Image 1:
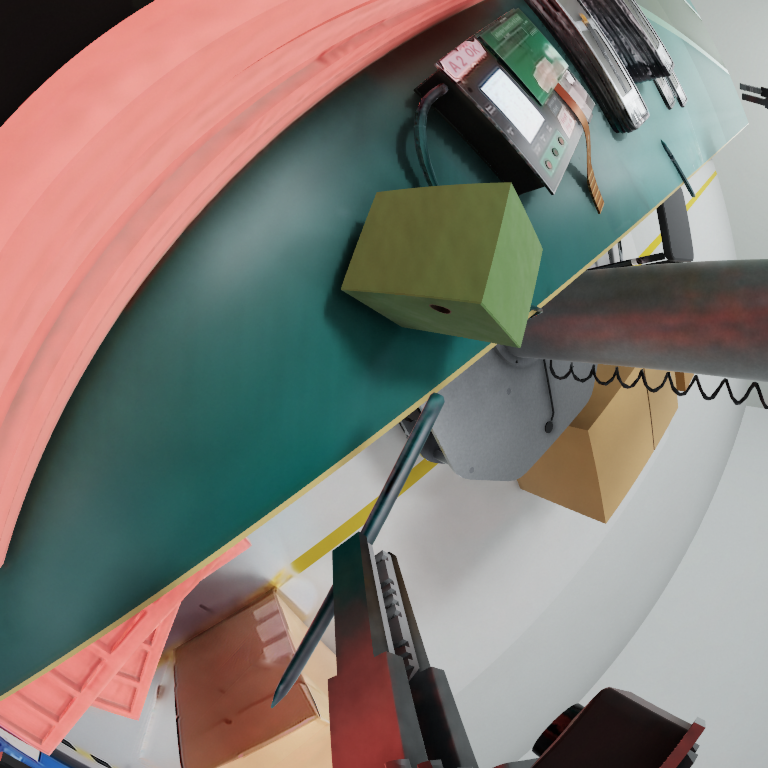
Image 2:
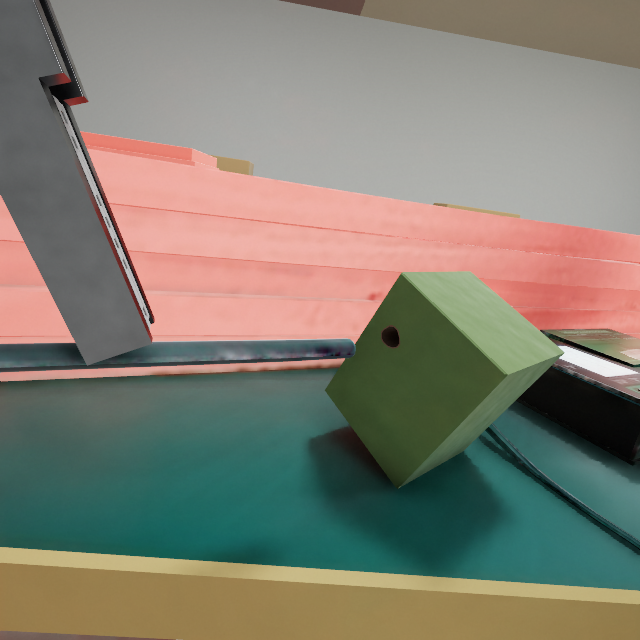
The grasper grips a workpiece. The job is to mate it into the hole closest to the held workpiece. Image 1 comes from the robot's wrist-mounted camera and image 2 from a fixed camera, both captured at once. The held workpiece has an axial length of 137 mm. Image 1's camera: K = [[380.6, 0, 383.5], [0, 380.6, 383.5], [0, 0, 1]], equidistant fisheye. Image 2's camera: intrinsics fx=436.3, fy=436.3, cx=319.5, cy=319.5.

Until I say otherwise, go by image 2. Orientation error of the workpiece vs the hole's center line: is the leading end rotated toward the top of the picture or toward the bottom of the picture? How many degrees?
7.3 degrees down

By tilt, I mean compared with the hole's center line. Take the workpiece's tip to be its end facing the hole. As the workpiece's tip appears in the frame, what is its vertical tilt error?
Tip tilted down

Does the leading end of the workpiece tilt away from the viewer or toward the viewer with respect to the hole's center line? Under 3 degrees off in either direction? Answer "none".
toward

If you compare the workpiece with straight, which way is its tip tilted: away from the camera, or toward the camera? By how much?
Toward the camera, 9.6 degrees

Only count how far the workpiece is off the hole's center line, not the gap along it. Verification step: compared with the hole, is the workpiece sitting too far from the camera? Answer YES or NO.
NO

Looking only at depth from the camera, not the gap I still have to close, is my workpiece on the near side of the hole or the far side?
It's on the near side.

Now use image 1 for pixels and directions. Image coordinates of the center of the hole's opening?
[440, 309]

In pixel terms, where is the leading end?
[439, 395]

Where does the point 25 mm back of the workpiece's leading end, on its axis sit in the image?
[406, 462]

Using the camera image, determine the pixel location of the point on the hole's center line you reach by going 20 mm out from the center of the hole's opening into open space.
[423, 364]

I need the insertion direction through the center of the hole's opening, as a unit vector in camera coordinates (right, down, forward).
[0.30, -0.95, 0.04]

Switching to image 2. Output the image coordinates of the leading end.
[352, 348]

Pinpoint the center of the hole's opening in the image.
[390, 337]

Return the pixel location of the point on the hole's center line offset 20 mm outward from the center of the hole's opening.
[349, 345]

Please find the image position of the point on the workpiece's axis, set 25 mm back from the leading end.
[270, 350]

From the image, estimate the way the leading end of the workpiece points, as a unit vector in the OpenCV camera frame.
[0.84, 0.01, 0.54]

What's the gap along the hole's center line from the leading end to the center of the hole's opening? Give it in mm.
28.0 mm

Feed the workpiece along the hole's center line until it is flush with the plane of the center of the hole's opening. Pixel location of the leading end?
[411, 337]

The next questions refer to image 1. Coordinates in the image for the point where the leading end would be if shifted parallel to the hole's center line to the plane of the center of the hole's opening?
[462, 317]

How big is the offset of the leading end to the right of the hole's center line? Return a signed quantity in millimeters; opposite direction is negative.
8.1
